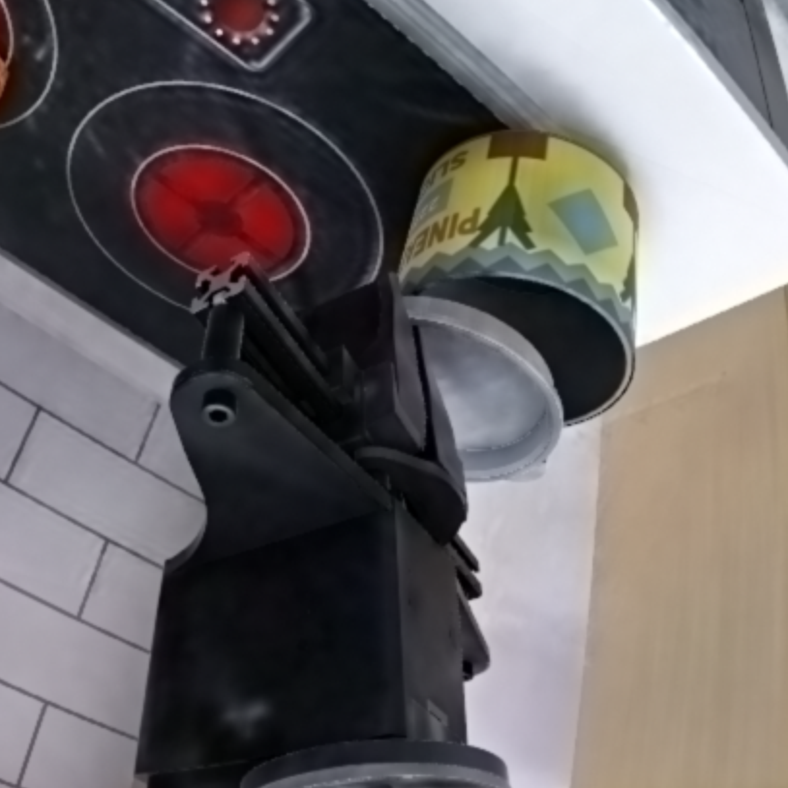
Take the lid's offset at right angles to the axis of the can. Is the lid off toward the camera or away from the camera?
away from the camera

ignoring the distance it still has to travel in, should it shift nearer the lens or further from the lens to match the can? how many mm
nearer the lens, 5.1 mm

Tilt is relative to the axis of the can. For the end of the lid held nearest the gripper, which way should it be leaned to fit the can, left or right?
right

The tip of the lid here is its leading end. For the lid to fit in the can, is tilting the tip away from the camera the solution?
No

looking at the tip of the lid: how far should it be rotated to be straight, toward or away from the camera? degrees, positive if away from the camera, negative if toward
-2°

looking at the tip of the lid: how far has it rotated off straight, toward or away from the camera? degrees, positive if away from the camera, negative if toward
+2°

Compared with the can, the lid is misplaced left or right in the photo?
Left
